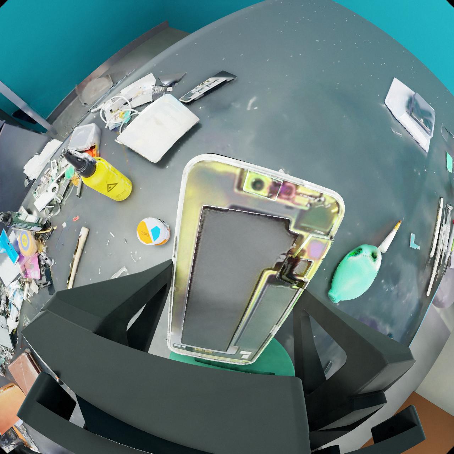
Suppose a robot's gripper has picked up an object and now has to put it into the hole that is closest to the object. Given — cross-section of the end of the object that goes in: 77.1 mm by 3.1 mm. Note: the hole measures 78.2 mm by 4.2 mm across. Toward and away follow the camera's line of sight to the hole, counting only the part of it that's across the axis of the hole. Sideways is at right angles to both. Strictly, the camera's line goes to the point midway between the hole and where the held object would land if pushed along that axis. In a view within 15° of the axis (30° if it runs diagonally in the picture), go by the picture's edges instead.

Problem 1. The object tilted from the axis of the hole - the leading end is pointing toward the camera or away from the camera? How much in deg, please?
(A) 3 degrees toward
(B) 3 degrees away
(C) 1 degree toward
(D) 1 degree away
B
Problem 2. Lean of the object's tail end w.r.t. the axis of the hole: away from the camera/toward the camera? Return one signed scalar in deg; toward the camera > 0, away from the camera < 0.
3
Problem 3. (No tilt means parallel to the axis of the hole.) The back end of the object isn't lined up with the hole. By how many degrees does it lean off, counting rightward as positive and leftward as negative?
+2°
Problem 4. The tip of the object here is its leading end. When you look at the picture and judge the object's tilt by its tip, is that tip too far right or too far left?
The tip is too far left.
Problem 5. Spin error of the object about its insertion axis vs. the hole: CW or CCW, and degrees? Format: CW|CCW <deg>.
CCW 5
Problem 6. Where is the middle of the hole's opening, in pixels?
[235, 368]
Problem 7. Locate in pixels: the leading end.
[209, 359]
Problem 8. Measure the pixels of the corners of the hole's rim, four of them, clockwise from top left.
[194, 357], [274, 373], [274, 376], [193, 360]
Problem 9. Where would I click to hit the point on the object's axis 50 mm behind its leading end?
[221, 331]
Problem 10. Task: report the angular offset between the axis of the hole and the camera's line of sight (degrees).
30 degrees
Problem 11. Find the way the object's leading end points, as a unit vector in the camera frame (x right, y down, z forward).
[-0.23, 0.84, 0.49]
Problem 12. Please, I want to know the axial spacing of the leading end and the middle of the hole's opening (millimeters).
8.0 mm
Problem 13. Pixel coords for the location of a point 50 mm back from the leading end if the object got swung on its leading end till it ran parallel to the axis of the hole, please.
[220, 328]
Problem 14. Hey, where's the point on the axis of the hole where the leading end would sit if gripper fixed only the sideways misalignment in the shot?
[237, 365]
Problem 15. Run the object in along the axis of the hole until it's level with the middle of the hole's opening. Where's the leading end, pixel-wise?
[207, 362]
